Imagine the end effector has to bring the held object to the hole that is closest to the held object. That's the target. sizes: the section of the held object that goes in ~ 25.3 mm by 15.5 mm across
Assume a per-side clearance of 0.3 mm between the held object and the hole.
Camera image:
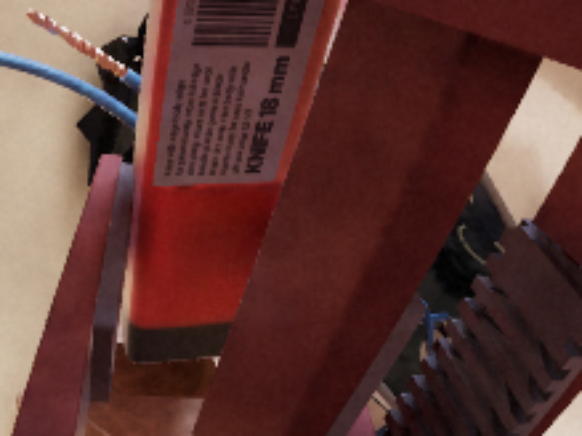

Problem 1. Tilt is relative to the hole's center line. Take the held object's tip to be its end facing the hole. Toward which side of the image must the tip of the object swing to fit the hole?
Left

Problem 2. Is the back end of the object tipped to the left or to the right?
left

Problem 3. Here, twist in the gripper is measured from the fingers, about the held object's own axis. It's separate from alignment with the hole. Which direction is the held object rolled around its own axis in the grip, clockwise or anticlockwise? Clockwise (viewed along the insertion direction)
anticlockwise

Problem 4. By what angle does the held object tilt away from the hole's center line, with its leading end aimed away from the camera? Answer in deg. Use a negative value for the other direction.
+15

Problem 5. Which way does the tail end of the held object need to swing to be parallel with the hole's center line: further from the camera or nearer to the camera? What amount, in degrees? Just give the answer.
further, 15 degrees

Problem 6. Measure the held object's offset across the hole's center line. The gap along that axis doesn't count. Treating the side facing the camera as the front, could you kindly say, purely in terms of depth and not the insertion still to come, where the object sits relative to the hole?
Behind it

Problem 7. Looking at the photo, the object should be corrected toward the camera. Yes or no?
Yes

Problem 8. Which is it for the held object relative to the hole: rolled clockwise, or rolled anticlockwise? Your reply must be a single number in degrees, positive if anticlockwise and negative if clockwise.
+2

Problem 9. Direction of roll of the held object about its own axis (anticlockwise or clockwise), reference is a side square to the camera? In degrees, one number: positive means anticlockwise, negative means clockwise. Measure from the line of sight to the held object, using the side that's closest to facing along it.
+19
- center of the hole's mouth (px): (166, 370)
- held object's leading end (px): (176, 336)
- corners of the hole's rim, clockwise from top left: (108, 341), (210, 348), (226, 399), (116, 394)
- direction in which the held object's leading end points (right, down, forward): [-0.16, 0.72, 0.67]
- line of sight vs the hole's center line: 46 degrees
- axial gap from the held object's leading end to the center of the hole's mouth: 10 mm
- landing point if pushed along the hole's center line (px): (165, 364)
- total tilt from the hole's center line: 16 degrees
